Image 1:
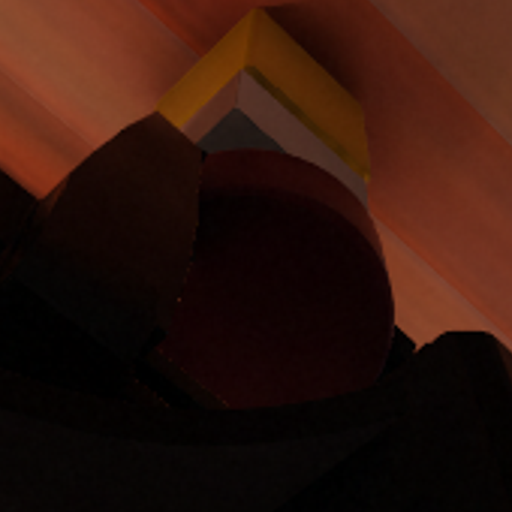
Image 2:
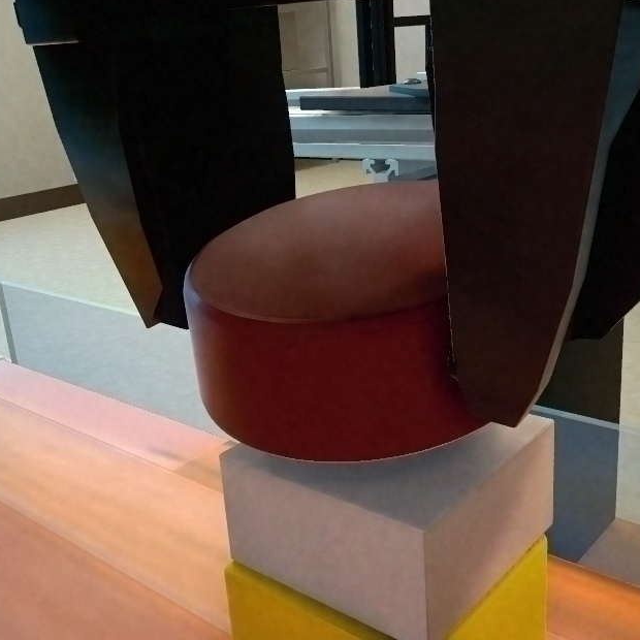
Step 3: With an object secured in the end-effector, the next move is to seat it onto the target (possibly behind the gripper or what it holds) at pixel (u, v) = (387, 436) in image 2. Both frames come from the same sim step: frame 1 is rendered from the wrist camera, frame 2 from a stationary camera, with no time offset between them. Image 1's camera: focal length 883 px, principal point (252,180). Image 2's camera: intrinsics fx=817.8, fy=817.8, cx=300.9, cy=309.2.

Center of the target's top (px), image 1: (239,227)
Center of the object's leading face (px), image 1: (245,276)
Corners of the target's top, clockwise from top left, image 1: (106,226), (235,103), (374,228), (242,333)
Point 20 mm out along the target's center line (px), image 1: (229,306)
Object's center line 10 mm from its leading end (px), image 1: (248,309)
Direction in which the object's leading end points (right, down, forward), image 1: [-0.05, -0.35, 0.93]
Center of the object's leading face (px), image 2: (368,362)
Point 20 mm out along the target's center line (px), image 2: (379,275)
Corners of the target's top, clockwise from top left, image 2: (214,454), (363,372), (558,419), (424,532)
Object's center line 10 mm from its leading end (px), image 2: (357,288)
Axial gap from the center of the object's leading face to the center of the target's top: 8.3 mm
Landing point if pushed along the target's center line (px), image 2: (372,425)
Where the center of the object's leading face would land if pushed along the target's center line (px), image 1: (248,245)
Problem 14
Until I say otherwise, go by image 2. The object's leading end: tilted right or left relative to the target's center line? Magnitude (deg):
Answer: 5° right
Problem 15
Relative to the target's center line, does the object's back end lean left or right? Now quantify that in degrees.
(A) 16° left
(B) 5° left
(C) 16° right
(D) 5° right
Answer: B
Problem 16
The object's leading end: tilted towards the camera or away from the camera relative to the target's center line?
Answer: Away
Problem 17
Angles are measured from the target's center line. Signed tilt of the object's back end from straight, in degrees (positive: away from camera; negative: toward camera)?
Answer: -9°
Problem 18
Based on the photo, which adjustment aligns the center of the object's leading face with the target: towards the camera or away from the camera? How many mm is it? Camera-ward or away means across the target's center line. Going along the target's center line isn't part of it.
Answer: 3.1 mm towards
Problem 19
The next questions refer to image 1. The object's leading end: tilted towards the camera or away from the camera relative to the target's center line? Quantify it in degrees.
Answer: 9° away
